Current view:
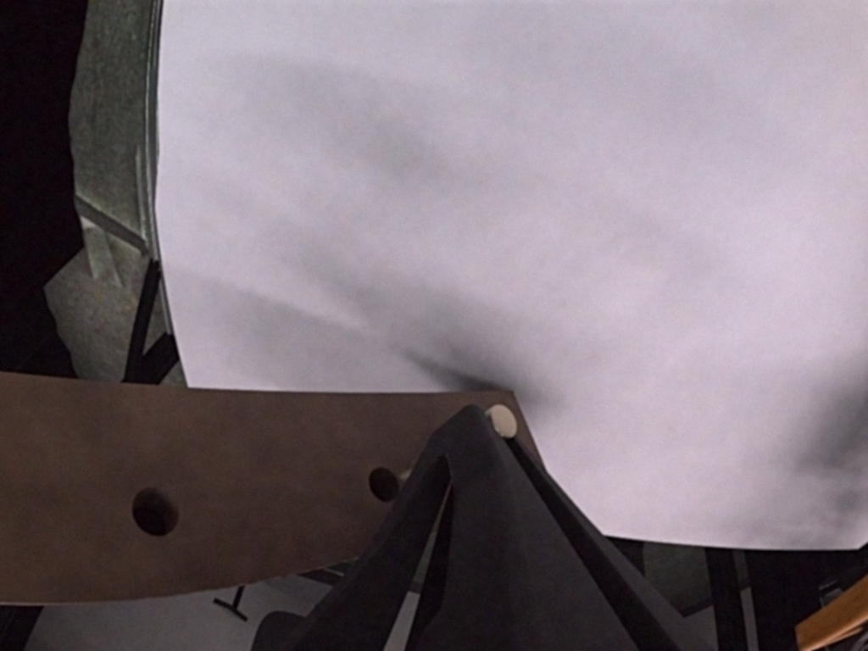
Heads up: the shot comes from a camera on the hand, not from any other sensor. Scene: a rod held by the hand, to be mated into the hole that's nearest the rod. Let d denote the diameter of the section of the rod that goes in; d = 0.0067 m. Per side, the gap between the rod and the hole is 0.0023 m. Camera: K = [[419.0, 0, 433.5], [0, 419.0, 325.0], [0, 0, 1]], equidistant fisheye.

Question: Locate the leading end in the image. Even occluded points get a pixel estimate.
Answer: [405, 473]

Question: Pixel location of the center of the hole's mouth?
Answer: [384, 484]

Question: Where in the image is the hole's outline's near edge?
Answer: [370, 490]

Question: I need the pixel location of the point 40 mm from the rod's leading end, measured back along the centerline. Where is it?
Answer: [504, 421]

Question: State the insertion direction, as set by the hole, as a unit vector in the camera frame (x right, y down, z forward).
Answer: [-0.65, 0.54, 0.54]

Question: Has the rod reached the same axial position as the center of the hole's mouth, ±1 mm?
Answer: no

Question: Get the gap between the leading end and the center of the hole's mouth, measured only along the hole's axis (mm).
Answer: 10.1 mm

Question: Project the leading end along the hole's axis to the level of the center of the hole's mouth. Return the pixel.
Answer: [384, 483]

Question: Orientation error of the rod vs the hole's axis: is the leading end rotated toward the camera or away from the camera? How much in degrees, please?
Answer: away, 5°

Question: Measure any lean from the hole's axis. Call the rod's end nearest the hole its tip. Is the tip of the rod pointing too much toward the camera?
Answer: No
